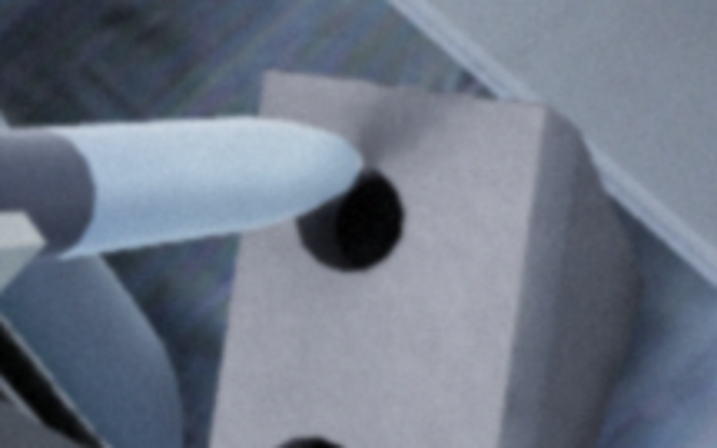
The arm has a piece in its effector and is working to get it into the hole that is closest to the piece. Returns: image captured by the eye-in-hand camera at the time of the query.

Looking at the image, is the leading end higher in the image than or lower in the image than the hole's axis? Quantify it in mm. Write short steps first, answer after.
Leading end at (350,162), hole at (349,217)
Gap along the axis ≈ 1.0 mm
Pushed straight in, it lands at (352,163)
Its miss has a component of 54.1 px up in the image
Scale that way ≈ 9.62 px/mm
Offset = 54.1 / 9.62 = 5.6 mm
So: Higher, 5.6 mm

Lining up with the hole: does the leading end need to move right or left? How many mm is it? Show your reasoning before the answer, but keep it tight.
Leading end at (350,162), hole at (349,217)
Gap along the axis ≈ 1.0 mm
Pushed straight in, it lands at (352,163)
Its miss has a component of 3.6 px right
Scale that way ≈ 9.5 px/mm
Offset = 3.6 / 9.5 = 0.4 mm
So: Left, 0.4 mm

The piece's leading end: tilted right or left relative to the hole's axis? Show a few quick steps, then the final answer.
Leading end at (350,162)
50 mm back along its center line: (153,181)
If it were straight, that would be at (241,120)
The difference has a component of 91.1 px left
At about 11.31 px/mm, that's 91.1 / 11.31 = 8.1 mm
Its back end leans asin(8.1 / 50) = 9° that way, so its leading end points right
So: Right

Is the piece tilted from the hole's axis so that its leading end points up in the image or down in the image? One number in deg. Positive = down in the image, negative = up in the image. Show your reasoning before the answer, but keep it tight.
Leading end at (350,162)
50 mm back along its center line: (153,181)
If it were straight, that would be at (241,120)
The difference has a component of 58.1 px down in the image
At about 11.62 px/mm, that's 58.1 / 11.62 = 5.0 mm
Its back end leans asin(5.0 / 50) = 6° that way, so its leading end points up in the image
So: -6
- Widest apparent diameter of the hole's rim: 110 px
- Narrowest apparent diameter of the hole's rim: 106 px
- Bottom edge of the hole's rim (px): (350,272)
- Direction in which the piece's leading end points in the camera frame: [0.43, 0.02, 0.90]
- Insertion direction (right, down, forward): [0.28, 0.13, 0.95]
